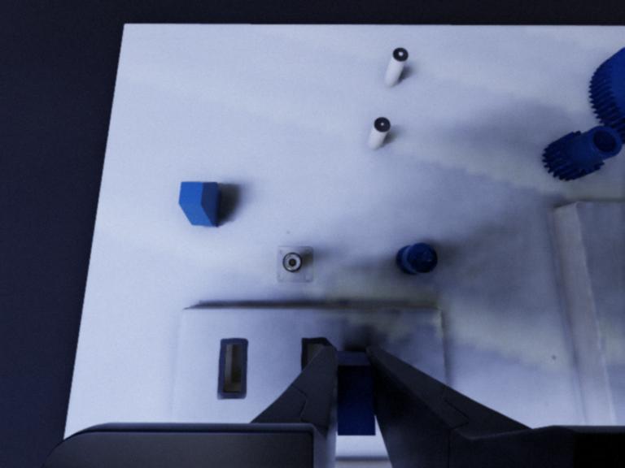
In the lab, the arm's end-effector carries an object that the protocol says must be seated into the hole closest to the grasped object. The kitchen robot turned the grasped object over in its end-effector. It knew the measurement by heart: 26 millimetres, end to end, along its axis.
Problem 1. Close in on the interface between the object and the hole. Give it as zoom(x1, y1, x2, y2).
zoom(280, 300, 420, 440)
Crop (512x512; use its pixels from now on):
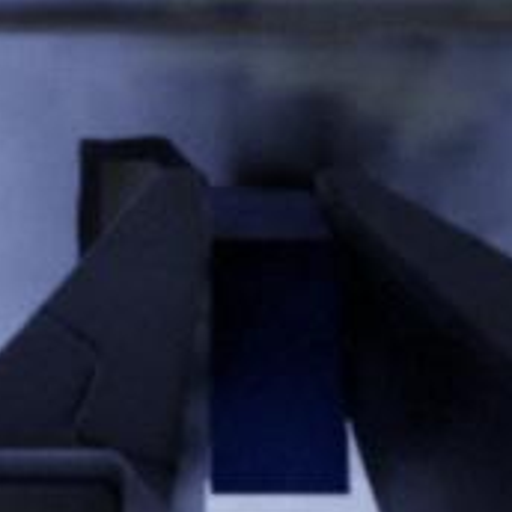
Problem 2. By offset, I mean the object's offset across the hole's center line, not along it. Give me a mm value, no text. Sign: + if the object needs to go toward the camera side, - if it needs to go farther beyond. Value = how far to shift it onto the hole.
4.0
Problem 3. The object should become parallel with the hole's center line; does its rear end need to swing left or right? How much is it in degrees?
Right, 1°
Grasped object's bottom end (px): x=241, y=262
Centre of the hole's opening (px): x=143, y=243
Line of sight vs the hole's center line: 16°
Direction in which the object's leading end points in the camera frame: [0.00, 0.16, 0.99]
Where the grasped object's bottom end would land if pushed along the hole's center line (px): x=238, y=255
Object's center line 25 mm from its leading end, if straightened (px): x=276, y=354
